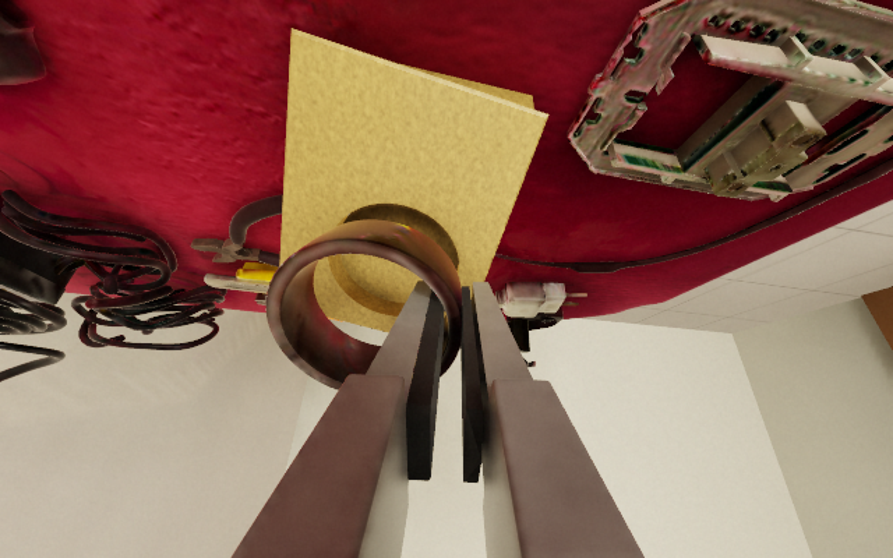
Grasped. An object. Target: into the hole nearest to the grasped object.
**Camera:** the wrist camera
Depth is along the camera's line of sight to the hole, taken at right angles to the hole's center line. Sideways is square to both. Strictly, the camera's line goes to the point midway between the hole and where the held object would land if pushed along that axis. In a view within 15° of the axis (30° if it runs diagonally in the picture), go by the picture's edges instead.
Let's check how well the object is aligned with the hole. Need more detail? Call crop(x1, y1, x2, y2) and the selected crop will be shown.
crop(250, 120, 540, 410)
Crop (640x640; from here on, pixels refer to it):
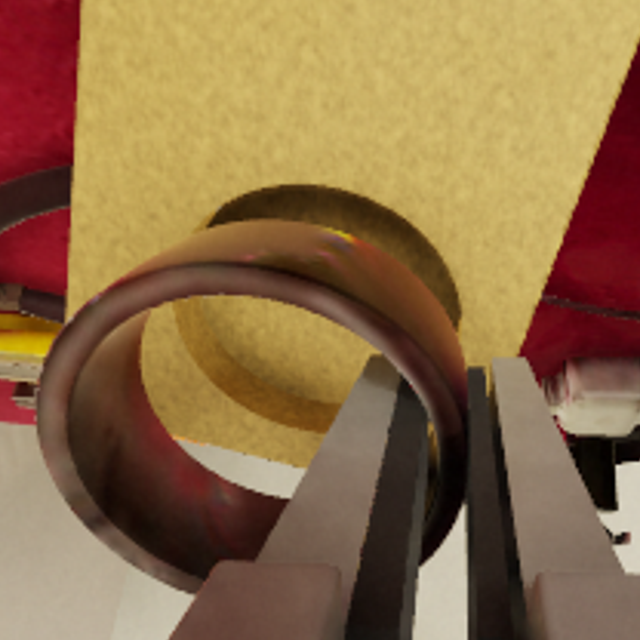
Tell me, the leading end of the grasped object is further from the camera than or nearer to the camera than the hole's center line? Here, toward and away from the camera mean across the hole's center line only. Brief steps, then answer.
Leading end at [290, 383], hole at [317, 318]
Gap along the axis ≈ 25.0 mm
Pushed straight in, it lands at [326, 306]
Its miss has a component of 15.1 px nearer to the camera
Scale that way ≈ 5.66 px/mm
Offset = 15.1 / 5.66 = 2.7 mm
Final answer: nearer
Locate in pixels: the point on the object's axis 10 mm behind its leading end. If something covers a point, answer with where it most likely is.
[270, 422]
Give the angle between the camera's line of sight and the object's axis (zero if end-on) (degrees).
29
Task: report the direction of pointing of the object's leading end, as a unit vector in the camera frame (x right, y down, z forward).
[0.03, -0.40, 0.92]
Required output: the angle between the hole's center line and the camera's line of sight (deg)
26
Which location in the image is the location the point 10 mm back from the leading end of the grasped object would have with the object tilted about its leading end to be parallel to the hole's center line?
[269, 426]
